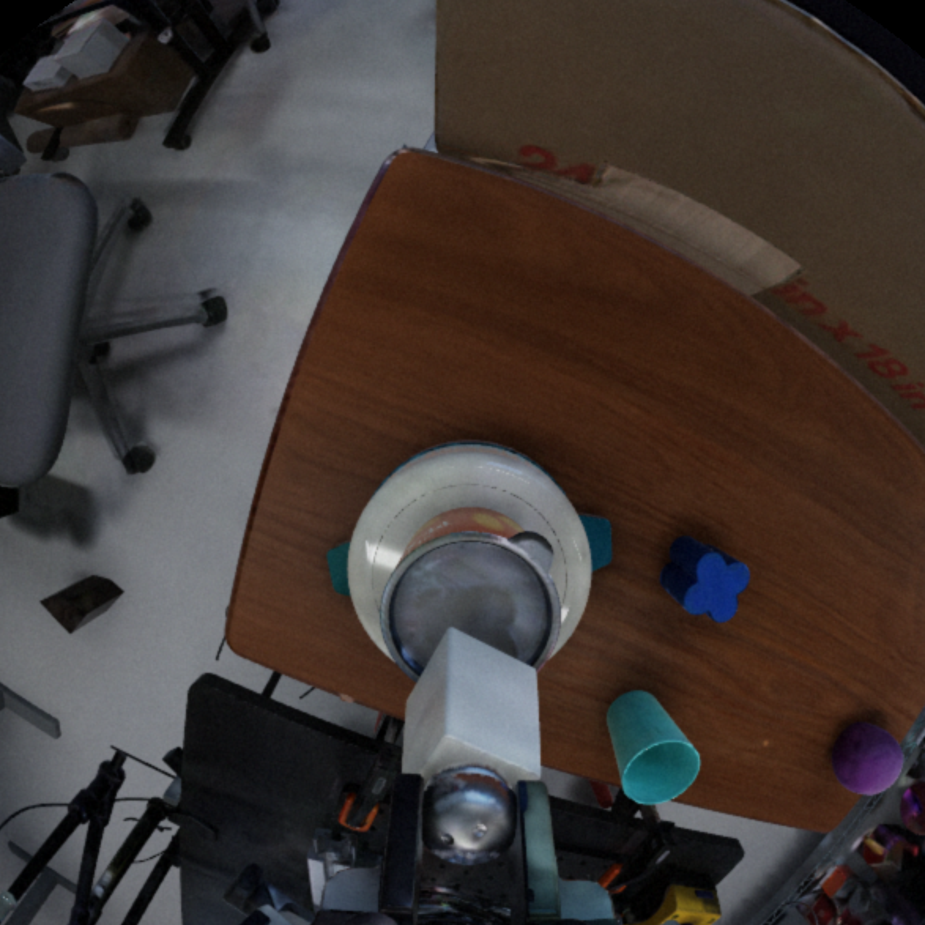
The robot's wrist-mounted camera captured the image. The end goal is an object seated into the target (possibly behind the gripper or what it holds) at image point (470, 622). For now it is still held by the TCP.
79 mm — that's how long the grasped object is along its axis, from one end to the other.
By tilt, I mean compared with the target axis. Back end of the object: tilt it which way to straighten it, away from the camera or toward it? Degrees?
Away from the camera, 2°
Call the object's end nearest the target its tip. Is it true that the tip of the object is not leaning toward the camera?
Yes
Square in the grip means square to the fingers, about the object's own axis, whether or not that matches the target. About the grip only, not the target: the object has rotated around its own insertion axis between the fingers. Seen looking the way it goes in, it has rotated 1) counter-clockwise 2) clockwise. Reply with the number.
2
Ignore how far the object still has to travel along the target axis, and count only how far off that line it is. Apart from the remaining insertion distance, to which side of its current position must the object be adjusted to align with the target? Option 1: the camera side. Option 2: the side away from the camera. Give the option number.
1
